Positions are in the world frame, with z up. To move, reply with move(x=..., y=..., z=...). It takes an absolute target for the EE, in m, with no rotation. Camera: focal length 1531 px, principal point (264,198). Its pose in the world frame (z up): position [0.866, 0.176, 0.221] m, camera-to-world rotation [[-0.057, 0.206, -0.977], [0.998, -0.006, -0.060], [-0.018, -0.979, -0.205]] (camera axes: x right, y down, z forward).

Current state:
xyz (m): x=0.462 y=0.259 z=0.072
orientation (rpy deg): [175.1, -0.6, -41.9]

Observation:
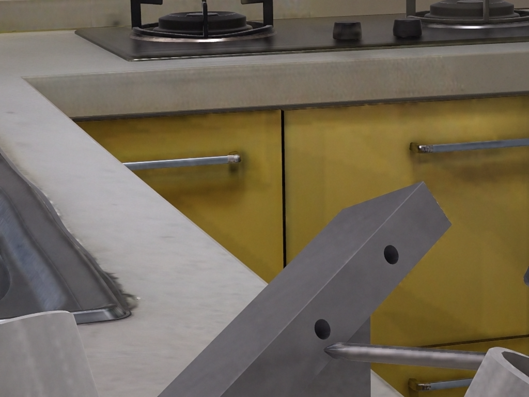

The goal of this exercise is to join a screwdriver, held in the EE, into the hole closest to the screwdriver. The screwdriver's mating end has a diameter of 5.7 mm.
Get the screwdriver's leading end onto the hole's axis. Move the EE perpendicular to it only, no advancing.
move(x=0.457, y=0.260, z=0.078)
